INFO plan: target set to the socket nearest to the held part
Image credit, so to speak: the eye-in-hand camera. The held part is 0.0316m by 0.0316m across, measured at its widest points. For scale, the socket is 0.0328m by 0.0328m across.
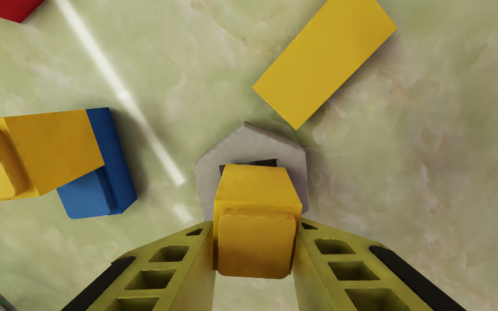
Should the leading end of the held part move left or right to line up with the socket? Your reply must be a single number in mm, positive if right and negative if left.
-0.4
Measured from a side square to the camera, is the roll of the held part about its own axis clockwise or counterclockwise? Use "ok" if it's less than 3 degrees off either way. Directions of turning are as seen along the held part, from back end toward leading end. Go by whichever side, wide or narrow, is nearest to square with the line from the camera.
Clockwise
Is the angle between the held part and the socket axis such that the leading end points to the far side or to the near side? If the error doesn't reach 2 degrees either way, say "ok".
ok
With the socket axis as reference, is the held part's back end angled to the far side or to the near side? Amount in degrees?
1.0 degrees to the far side
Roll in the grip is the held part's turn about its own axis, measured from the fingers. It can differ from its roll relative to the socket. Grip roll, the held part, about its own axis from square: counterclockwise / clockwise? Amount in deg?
7.3 degrees clockwise
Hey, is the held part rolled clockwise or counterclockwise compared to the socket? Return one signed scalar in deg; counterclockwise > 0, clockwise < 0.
-11.8
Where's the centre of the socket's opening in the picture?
(252, 189)
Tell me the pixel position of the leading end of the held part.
(253, 192)
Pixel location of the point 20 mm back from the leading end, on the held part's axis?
(253, 212)
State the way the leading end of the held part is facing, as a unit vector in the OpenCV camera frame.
[0.00, -0.30, 0.95]
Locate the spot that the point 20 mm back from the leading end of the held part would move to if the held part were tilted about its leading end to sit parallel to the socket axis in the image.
(253, 211)
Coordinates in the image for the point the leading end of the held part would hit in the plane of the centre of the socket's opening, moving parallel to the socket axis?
(253, 189)
